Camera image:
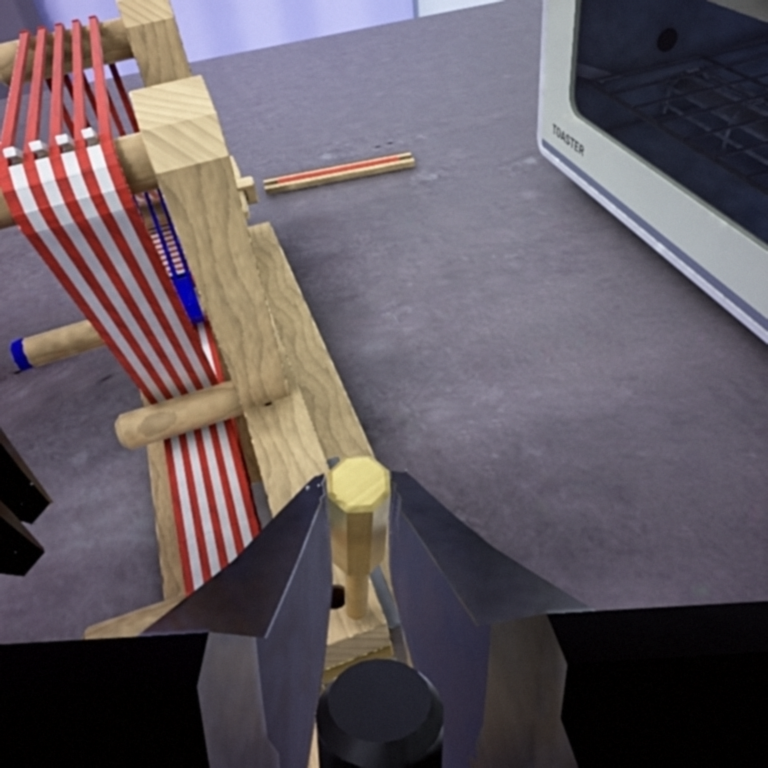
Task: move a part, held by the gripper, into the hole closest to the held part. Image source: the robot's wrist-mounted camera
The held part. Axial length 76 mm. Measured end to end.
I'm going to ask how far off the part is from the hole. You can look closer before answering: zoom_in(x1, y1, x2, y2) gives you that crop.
zoom_in(300, 530, 440, 670)
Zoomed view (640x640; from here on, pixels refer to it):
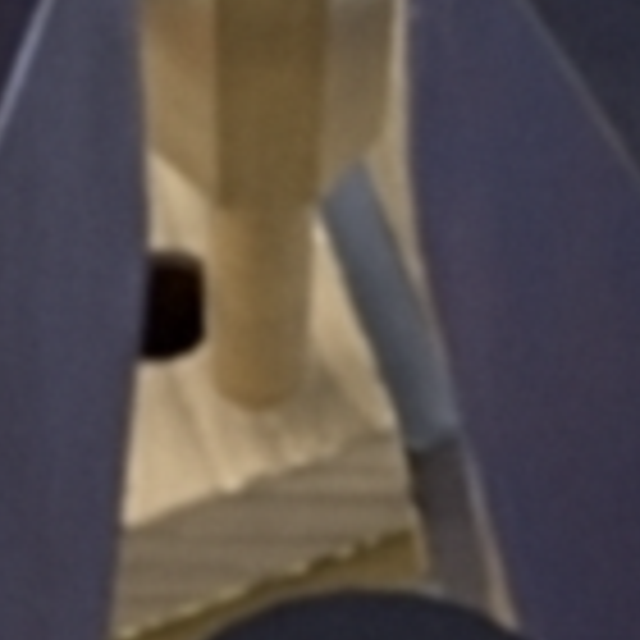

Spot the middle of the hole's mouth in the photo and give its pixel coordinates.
(162, 304)

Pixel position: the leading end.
(257, 367)

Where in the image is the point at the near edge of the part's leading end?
(270, 416)

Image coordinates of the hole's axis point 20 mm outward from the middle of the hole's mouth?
(108, 121)

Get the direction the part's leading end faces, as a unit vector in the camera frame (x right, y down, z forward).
[-0.04, 0.58, 0.82]

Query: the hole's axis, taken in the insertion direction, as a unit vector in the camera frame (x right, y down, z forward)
[0.11, 0.73, 0.68]

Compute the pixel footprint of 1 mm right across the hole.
16.5

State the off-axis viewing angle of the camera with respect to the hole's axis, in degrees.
32°

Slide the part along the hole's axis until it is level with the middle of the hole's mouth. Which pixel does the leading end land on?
(261, 383)

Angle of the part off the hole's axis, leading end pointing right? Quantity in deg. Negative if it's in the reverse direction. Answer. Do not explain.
-5

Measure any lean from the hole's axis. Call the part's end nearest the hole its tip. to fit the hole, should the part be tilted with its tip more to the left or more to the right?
right

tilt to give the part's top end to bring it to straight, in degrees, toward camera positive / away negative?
-14°

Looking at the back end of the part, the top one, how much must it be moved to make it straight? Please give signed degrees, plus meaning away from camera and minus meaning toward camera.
+14°

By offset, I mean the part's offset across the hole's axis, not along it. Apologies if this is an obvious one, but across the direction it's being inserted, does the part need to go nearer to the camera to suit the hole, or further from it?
further
